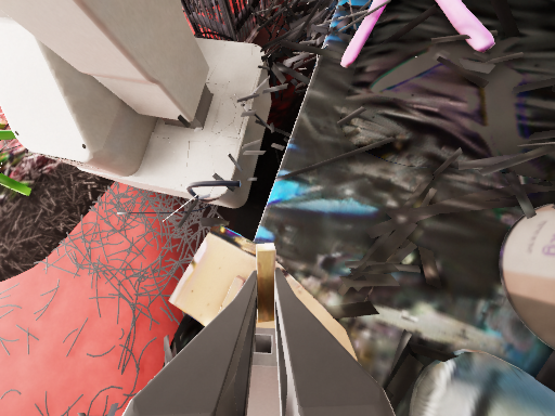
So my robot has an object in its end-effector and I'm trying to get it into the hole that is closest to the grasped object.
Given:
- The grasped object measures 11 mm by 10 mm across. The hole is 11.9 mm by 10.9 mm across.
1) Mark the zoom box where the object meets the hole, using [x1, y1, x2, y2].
[220, 240, 340, 360]
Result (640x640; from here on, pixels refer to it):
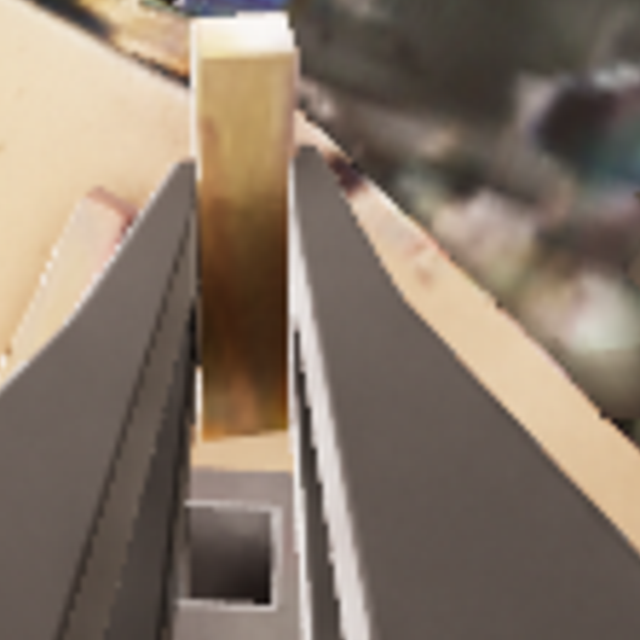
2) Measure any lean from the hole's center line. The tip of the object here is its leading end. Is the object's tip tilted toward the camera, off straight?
Yes.
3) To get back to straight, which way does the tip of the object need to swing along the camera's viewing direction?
Away from the camera
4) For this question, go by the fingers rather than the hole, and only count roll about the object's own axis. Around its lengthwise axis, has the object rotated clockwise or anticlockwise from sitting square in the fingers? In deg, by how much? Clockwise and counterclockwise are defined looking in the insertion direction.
anticlockwise, 6°
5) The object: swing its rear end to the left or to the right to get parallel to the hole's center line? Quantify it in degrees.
right, 1°
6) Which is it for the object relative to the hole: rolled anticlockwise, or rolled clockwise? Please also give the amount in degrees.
anticlockwise, 10°
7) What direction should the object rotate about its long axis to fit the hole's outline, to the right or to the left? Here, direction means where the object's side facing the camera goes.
left
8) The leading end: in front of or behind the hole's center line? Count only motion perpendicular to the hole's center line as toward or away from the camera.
behind
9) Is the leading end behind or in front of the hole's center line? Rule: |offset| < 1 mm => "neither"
behind
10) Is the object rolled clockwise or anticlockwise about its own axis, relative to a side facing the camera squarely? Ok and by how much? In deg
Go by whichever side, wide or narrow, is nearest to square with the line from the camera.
anticlockwise, 5°
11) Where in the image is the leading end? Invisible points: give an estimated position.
[243, 404]
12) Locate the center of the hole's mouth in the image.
[226, 552]
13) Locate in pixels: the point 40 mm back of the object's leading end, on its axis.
[243, 100]
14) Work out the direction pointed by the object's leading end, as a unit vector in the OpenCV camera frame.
[-0.01, 0.98, 0.19]
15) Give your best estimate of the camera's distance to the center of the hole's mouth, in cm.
14.2 cm
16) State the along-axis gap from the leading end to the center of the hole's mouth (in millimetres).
16 mm
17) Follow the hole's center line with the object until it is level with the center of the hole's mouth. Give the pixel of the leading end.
[242, 503]
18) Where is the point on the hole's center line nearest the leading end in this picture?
[227, 450]
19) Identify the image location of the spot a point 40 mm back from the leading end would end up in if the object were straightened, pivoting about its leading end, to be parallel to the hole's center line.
[249, 122]
